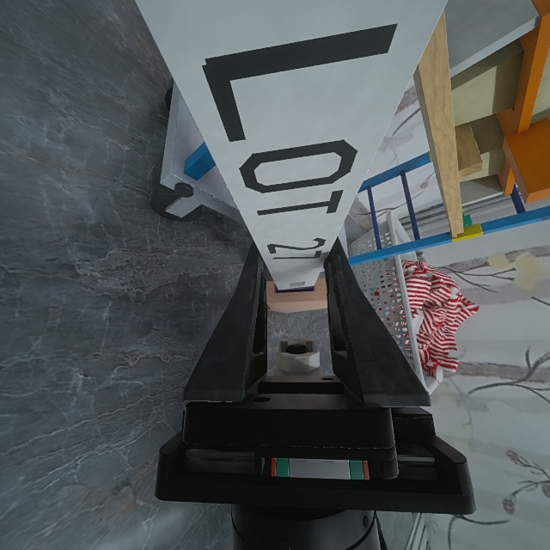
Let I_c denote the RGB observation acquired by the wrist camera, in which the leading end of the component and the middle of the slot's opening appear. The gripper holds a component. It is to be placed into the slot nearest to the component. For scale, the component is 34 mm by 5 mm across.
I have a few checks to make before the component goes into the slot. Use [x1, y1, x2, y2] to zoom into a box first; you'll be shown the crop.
[230, 220, 330, 320]
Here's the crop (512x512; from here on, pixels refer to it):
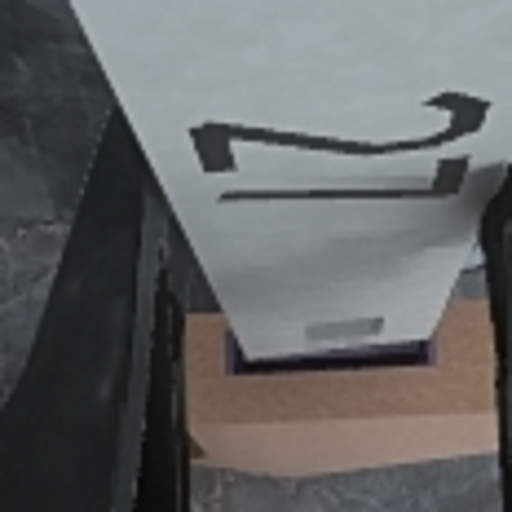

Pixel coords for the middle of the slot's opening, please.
(329, 348)

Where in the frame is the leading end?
(336, 335)

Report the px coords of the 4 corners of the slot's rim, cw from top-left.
(232, 331), (425, 321), (428, 364), (233, 374)

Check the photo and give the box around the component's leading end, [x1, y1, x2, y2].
[244, 311, 429, 359]

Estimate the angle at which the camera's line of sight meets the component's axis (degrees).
10 deg

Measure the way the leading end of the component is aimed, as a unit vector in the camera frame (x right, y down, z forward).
[0.09, 0.21, 0.97]

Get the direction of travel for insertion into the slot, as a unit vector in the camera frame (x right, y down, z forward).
[0.11, 0.29, 0.95]

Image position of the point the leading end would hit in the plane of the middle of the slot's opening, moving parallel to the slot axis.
(337, 348)

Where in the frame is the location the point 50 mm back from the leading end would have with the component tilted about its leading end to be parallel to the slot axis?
(328, 251)

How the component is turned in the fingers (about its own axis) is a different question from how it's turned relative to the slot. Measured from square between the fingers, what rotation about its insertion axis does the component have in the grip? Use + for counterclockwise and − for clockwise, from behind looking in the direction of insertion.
5°

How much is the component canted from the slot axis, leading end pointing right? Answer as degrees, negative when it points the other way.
-1

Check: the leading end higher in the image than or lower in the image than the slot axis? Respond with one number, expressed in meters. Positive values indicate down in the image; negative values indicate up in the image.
+0.0002

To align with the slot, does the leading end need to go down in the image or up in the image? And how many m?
Up, 0.0002 m

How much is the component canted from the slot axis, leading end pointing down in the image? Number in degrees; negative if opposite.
-5

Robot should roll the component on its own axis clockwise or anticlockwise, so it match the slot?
clockwise

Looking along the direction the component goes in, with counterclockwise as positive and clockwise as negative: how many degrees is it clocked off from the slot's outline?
4°

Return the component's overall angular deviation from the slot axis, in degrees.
5 deg
